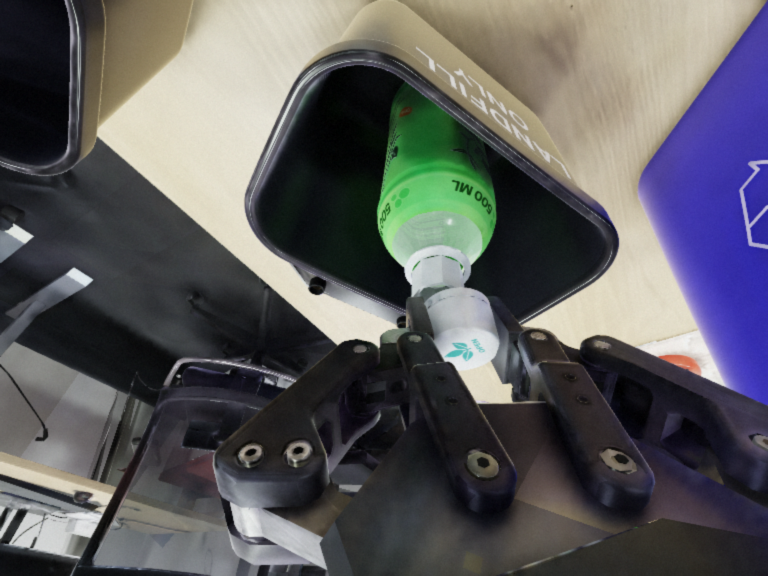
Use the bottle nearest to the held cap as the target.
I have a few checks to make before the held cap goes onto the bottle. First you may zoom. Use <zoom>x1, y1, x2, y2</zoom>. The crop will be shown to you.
<zoom>340, 210, 510, 380</zoom>
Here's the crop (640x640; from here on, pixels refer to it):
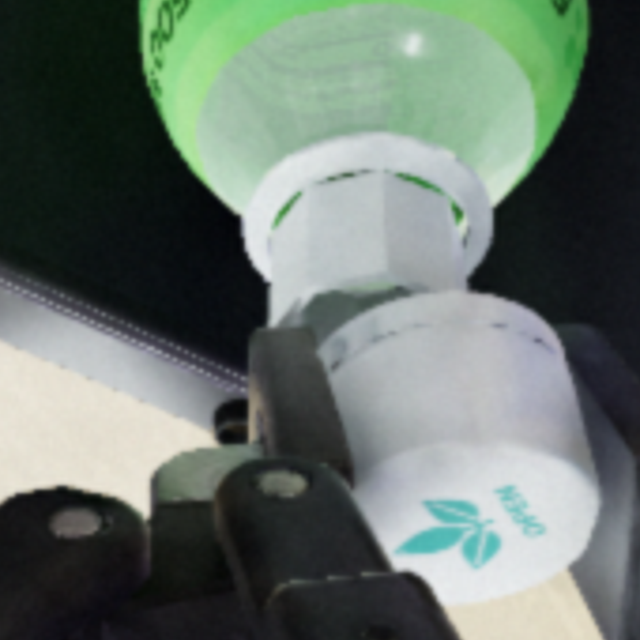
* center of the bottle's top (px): [371, 341]
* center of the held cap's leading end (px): [431, 380]
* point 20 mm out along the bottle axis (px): [375, 477]
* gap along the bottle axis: 0.9 cm
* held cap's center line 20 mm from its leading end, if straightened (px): [441, 529]
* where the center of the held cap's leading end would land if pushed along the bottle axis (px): [427, 320]

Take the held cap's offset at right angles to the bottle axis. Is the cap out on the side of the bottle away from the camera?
No

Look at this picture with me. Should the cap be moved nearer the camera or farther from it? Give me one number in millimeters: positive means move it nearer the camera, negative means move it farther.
-3 mm

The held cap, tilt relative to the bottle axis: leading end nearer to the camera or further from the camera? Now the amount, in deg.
further, 1°
